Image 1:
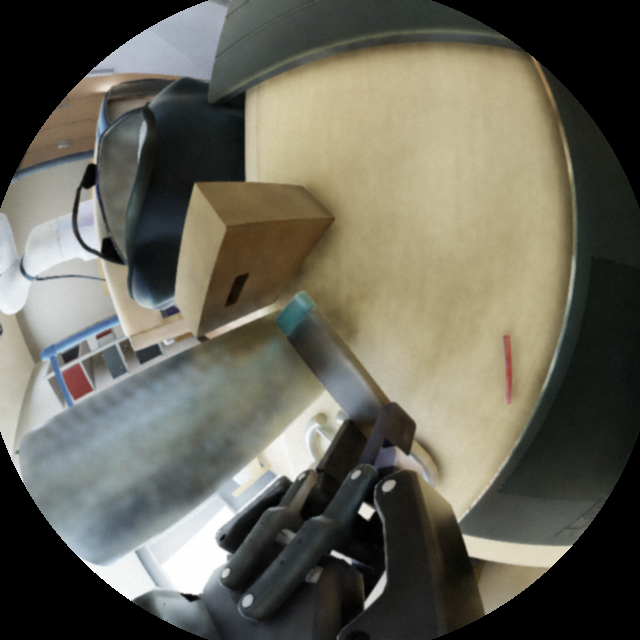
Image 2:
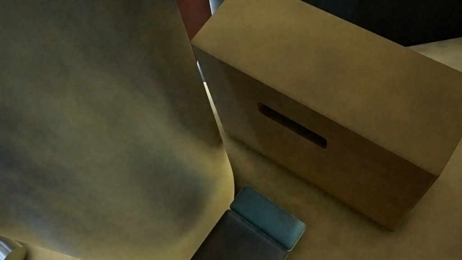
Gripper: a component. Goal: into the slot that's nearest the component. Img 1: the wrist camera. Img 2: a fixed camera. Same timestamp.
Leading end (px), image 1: [287, 305]
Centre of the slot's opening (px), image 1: [235, 291]
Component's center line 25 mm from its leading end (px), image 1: [317, 343]
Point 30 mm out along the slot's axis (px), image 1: [267, 336]
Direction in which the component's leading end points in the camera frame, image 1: [-0.61, -0.78, 0.11]
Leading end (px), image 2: [275, 205]
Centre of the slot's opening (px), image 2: [291, 125]
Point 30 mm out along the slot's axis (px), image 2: [239, 197]
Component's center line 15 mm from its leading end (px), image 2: [251, 240]
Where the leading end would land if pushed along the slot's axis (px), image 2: [310, 154]
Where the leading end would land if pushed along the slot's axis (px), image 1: [264, 274]
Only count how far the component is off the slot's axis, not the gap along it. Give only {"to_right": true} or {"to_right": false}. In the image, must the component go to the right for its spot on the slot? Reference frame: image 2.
{"to_right": false}
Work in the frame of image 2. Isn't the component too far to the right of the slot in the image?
Yes
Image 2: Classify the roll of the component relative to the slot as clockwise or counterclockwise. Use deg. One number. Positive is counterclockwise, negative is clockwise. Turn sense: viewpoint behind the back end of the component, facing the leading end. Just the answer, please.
-6
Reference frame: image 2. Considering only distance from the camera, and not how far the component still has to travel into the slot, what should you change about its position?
Move it closer to the camera
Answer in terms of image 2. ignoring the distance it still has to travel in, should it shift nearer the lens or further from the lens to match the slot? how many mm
nearer the lens, 14.4 mm
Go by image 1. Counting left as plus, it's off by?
-17.7 mm
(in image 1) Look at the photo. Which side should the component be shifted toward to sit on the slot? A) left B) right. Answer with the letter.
A
